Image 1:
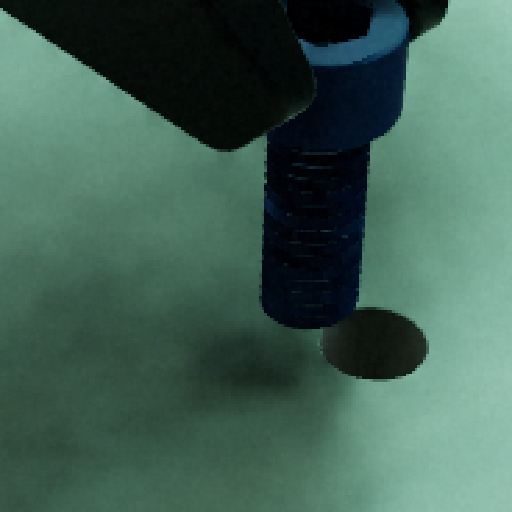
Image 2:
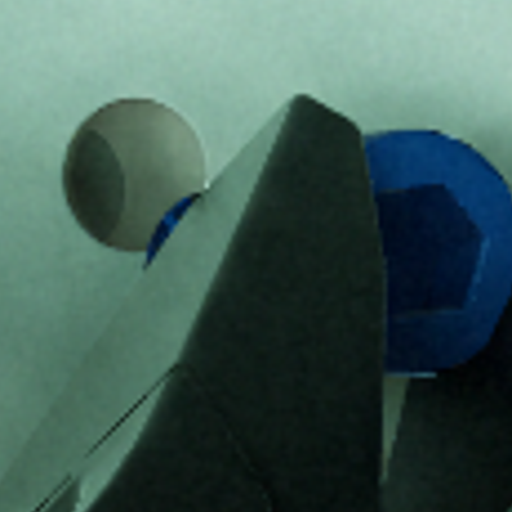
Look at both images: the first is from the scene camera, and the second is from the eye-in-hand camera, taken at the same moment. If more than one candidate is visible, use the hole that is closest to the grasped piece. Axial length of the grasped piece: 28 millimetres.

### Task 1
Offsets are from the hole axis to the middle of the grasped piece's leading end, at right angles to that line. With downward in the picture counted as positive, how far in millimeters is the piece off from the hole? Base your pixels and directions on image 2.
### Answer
+5.7 mm
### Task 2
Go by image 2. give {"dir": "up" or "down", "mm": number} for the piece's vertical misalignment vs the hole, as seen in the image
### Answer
{"dir": "down", "mm": 5.7}
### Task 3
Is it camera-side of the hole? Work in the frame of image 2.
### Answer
No.
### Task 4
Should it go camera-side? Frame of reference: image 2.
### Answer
Yes.
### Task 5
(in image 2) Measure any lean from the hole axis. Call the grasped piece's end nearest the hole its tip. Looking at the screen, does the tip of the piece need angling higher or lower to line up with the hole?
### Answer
Lower
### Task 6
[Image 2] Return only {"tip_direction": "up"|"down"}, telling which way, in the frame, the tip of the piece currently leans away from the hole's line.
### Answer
{"tip_direction": "up"}
